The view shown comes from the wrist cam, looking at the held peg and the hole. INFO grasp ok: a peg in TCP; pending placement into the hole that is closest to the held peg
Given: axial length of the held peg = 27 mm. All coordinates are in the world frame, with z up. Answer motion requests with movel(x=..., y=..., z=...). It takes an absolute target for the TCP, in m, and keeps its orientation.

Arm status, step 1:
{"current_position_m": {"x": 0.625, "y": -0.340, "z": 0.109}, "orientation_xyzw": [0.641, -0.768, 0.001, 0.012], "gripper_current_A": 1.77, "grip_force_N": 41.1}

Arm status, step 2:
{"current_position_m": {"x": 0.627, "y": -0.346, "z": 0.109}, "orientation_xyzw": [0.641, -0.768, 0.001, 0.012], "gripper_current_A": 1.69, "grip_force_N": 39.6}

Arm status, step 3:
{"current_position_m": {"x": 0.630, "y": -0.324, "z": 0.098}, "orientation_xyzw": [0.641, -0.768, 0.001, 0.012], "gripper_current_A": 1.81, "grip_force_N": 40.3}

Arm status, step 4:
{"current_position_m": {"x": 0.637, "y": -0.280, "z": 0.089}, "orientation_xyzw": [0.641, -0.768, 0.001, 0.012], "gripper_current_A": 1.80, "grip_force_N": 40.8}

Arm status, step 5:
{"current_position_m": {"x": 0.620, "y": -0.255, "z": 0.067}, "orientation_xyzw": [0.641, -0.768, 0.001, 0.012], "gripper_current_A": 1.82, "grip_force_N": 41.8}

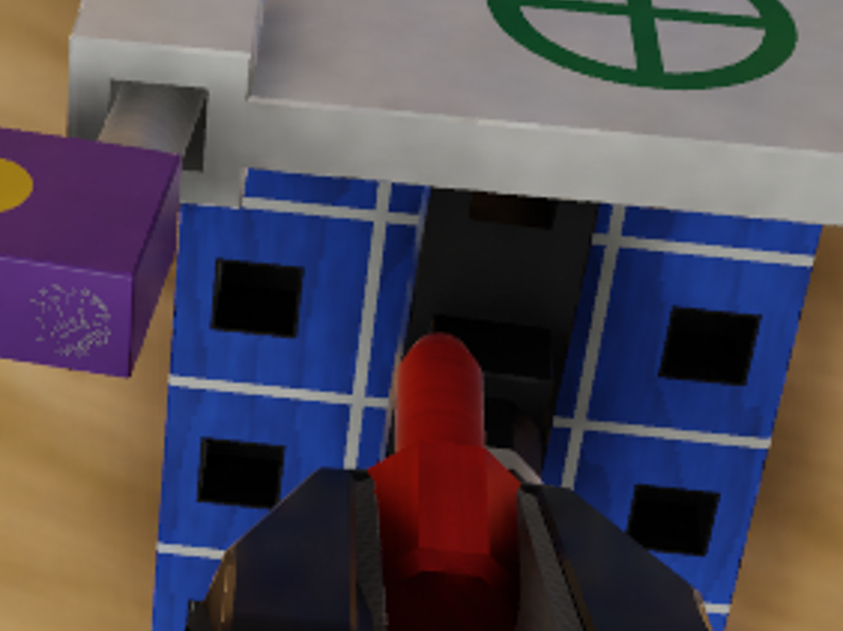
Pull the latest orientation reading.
[0.641, -0.768, 0.001, 0.012]
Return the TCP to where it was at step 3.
movel(x=0.630, y=-0.324, z=0.098)
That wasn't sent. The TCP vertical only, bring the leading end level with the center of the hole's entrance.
movel(x=0.620, y=-0.255, z=0.036)
